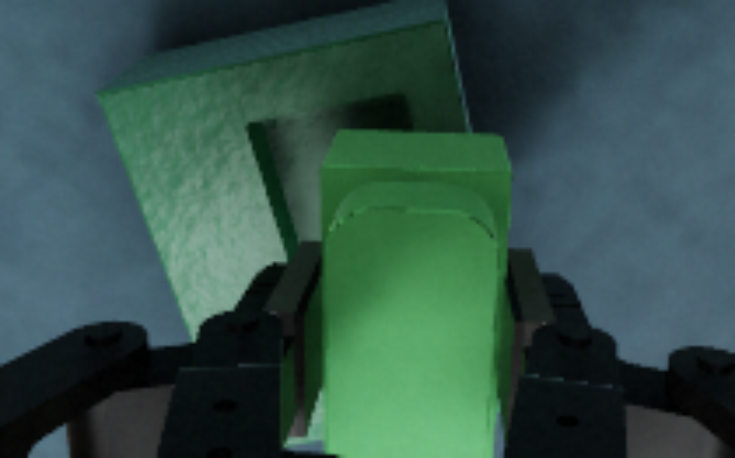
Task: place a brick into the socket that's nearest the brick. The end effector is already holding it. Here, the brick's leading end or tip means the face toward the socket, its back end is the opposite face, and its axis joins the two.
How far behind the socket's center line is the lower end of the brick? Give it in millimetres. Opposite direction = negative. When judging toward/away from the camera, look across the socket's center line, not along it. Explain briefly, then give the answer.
Leading end at (415, 282), socket at (361, 245)
Gap along the axis ≈ 18.9 mm
Pushed straight in, it lands at (416, 239)
Its miss has a component of 11.2 px toward the viewer
Scale that way ≈ 3.91 px/mm
Offset = 11.2 / 3.91 = 2.9 mm
So: -2.9
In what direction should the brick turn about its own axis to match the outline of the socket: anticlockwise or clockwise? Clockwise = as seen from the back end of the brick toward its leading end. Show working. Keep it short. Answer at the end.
Across its leading end, its midline runs from (337, 279) to (493, 285)
Matched to the socket, that would run from (339, 295) to (492, 268)
So it's rolled about 14° clockwise
So: anticlockwise
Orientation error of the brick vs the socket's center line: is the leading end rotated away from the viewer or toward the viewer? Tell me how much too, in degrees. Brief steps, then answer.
If it were straight, the brick would be seen about 30° from end-on
It's seen about 26° from end-on
Its back end leans 30 - 26 = 4° toward the viewer, so its leading end points away from the viewer
So: 4° away
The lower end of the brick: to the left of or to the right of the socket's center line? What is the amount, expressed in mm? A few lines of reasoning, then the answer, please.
Leading end at (415, 282), socket at (361, 245)
Gap along the axis ≈ 18.9 mm
Pushed straight in, it lands at (416, 239)
Its miss has a component of 54.7 px to the right
Scale that way ≈ 4.4 px/mm
Offset = 54.7 / 4.4 = 12.4 mm
So: 12.4 mm right
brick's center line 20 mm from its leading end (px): (411, 331)
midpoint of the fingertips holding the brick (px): (413, 302)
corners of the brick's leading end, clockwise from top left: (336, 129), (503, 134), (485, 417), (338, 410)
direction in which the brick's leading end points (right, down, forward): [0.04, -0.33, 0.94]
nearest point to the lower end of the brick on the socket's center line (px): (353, 288)
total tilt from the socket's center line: 4°
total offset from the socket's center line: 12.7 mm
